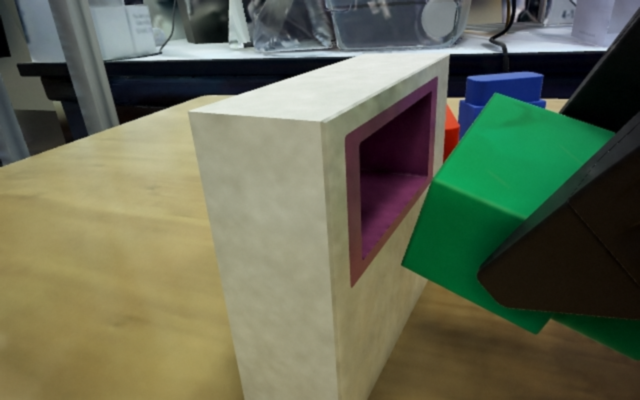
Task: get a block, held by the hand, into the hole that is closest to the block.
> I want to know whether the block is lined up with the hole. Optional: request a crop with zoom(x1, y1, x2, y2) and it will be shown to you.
zoom(310, 40, 580, 310)
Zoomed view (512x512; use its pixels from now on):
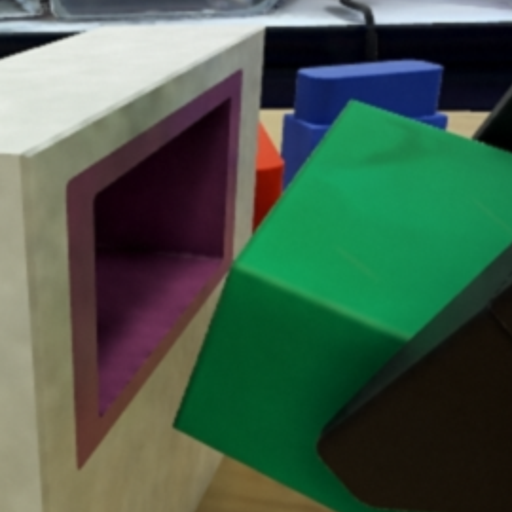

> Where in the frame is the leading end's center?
(269, 248)

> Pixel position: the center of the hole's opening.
(173, 236)

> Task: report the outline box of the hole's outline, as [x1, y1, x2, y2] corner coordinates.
[93, 95, 231, 420]

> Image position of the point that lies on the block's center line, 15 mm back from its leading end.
(360, 286)

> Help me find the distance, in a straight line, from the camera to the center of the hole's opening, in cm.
14.1 cm

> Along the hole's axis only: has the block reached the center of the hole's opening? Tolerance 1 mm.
No

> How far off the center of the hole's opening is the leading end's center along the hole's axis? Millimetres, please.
16 mm

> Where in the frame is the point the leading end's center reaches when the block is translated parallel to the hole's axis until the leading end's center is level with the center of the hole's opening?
(173, 237)

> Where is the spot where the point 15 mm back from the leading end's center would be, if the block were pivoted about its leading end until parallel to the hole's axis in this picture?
(368, 260)

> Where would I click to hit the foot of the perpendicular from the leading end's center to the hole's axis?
(269, 247)

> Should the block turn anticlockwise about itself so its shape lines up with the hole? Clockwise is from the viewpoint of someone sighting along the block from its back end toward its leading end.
No

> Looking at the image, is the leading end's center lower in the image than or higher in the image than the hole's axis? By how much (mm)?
0 mm

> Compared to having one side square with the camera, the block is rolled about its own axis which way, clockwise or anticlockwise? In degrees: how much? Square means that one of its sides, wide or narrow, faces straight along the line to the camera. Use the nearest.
Anticlockwise, 32°

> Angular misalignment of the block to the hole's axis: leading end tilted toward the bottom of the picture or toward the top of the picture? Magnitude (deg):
Up, 16°

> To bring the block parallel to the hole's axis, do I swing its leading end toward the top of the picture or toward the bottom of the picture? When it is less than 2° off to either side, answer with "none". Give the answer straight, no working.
Down

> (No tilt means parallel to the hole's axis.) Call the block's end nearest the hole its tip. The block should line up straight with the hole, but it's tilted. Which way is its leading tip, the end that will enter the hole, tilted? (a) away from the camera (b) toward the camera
b

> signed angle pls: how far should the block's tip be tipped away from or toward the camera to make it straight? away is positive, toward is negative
+5°
